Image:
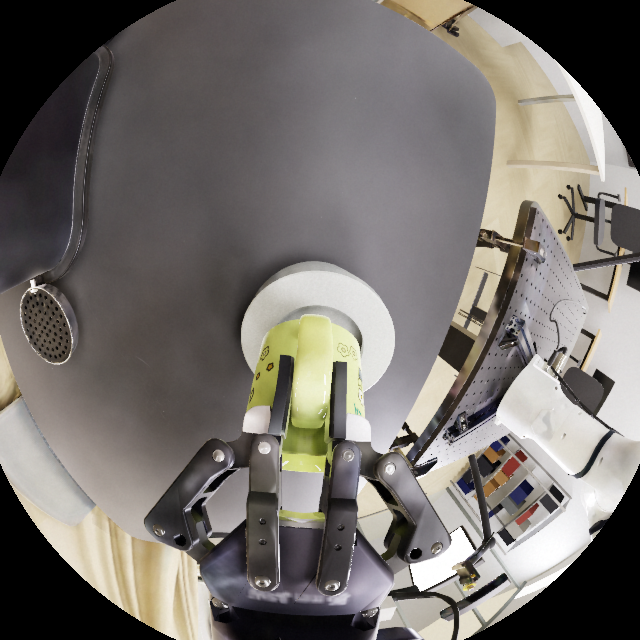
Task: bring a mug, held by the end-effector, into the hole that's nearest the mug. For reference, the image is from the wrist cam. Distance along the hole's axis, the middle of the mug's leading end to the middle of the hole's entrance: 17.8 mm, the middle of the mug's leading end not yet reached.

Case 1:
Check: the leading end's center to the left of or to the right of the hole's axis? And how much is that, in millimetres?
6 mm left
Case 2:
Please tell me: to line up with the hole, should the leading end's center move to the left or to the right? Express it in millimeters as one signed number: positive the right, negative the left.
6
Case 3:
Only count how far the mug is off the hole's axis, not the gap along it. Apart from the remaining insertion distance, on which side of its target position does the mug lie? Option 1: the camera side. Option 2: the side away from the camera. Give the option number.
1
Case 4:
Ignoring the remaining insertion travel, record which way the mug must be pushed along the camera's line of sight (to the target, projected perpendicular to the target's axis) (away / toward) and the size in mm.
Away, 8 mm
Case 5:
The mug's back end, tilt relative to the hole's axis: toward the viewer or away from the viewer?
Away
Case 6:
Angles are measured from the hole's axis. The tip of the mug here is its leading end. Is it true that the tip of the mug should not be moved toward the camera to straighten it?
Yes
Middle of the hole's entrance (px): (317, 348)
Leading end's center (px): (310, 351)
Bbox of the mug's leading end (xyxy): [262, 318, 359, 374]
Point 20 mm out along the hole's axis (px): (316, 361)
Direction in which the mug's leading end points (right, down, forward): [0.04, -0.74, 0.68]
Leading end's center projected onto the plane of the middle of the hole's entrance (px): (311, 340)
